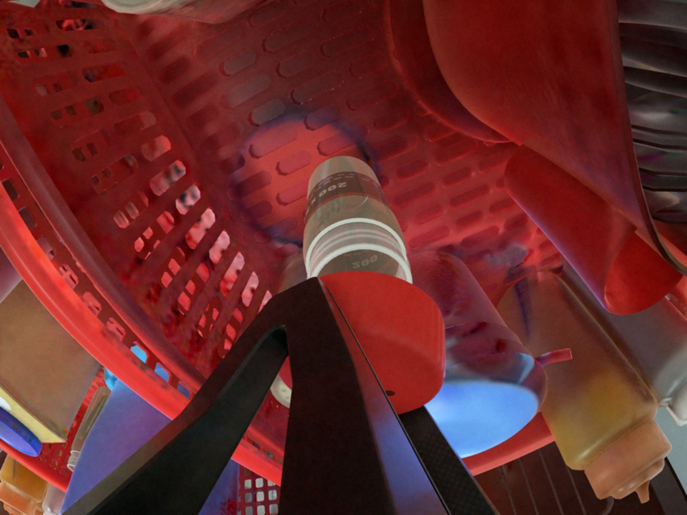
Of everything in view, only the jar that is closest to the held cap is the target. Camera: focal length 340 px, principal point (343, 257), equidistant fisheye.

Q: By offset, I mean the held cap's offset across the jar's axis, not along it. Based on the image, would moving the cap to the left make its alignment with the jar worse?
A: Yes
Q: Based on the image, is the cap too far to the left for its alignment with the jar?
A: Yes
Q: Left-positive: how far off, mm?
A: 0.9 mm
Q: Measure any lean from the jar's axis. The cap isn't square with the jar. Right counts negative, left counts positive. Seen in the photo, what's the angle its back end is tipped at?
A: 13°
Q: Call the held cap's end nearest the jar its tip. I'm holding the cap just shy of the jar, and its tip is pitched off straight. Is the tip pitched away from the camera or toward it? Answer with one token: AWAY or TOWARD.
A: TOWARD
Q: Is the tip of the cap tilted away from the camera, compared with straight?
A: No
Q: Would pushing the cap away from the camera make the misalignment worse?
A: No
